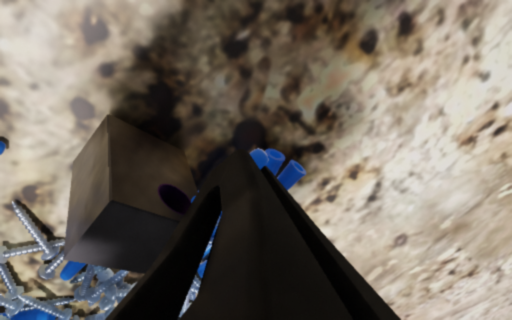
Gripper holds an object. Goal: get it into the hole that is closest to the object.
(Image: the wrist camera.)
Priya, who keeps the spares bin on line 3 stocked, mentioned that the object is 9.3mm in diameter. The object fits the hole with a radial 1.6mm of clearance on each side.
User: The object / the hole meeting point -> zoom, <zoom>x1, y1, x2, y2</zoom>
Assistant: <zoom>140, 160, 290, 310</zoom>
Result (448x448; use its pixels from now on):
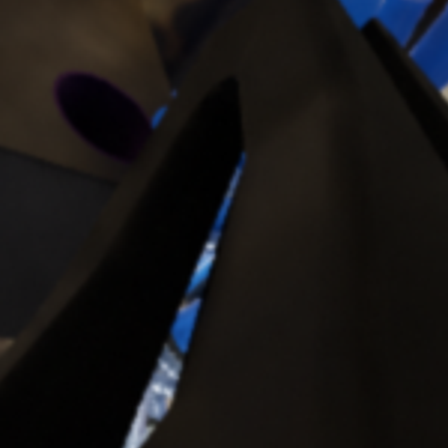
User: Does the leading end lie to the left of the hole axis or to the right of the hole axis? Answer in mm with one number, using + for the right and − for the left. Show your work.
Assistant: Leading end at (185, 144), hole at (107, 116)
Gap along the axis ≈ 3.0 mm
Pushed straight in, it lands at (169, 163)
Its miss has a component of 76.6 px to the right
Scale that way ≈ 9.22 px/mm
Offset = 76.6 / 9.22 = 8.3 mm
Final answer: 8.3
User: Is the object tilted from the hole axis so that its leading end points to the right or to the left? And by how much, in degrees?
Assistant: left, 5°
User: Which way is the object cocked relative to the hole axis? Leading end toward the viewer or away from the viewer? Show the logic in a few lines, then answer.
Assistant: If it were straight, the object would be seen about 62° from end-on
It's seen about 60° from end-on
Its rear end leans 62 - 60 = 2° toward the viewer, so its leading end points away from the viewer
Final answer: away
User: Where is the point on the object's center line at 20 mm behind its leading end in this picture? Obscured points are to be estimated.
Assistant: (315, 29)
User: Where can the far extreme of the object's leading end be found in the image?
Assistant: (199, 127)
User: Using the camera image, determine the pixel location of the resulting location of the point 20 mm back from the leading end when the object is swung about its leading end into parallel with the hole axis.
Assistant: (304, 15)
